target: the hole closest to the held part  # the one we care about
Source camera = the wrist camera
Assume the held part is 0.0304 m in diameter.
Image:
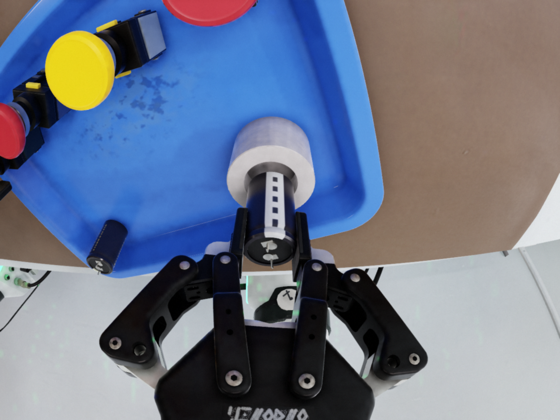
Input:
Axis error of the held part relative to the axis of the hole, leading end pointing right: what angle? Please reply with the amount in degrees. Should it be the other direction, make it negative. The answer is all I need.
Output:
-0.5
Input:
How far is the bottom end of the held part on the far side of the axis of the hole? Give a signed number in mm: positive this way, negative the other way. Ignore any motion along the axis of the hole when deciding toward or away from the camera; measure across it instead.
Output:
4
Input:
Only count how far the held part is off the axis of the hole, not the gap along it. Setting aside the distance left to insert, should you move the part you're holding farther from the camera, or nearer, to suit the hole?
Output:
Nearer
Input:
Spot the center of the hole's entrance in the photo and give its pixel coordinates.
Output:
(270, 184)
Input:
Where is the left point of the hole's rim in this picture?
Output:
(243, 183)
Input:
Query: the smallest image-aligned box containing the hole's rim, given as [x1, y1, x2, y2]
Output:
[243, 161, 297, 203]
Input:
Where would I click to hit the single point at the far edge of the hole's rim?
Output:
(270, 203)
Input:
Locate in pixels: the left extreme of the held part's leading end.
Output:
(248, 188)
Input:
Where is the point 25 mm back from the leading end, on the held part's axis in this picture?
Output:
(270, 215)
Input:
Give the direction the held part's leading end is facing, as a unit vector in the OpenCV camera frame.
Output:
[-0.01, -0.70, 0.71]
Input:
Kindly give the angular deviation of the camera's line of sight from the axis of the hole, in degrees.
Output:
38.8°
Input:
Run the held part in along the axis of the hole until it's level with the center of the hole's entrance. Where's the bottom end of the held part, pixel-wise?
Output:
(270, 188)
